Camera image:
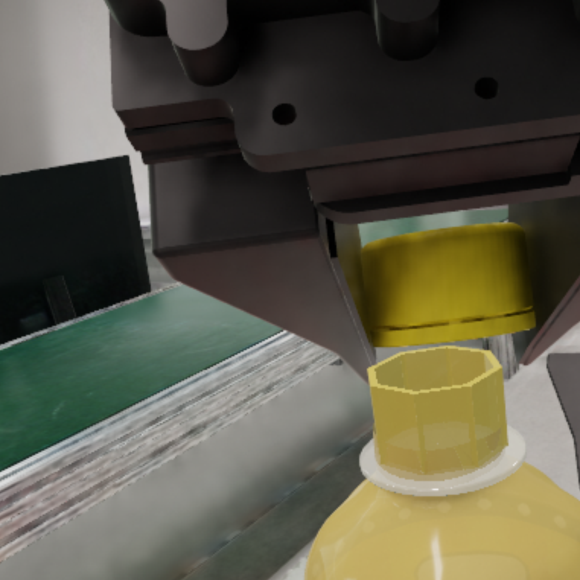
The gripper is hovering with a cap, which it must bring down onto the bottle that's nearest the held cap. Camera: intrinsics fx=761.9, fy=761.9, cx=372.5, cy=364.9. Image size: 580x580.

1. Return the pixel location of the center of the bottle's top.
(432, 367)
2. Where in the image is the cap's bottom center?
(452, 336)
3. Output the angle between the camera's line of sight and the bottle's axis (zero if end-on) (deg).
71°
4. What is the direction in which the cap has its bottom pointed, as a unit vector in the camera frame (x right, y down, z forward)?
[0.13, 0.99, 0.09]
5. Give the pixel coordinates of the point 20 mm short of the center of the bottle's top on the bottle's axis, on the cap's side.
(421, 264)
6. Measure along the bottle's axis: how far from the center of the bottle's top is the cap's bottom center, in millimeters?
5 mm
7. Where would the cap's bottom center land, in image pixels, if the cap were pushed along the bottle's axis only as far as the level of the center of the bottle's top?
(454, 357)
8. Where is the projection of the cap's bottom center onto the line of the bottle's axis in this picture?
(430, 345)
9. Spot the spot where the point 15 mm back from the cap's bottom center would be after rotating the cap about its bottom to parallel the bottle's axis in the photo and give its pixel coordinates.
(445, 259)
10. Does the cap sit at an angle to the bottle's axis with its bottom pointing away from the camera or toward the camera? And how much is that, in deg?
Toward, 14°
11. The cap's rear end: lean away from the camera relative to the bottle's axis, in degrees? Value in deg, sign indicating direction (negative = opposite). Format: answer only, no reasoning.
14
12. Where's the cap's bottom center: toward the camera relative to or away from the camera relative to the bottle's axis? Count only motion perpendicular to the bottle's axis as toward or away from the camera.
Away
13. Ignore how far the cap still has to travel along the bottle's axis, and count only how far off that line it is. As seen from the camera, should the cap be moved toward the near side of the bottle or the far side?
near
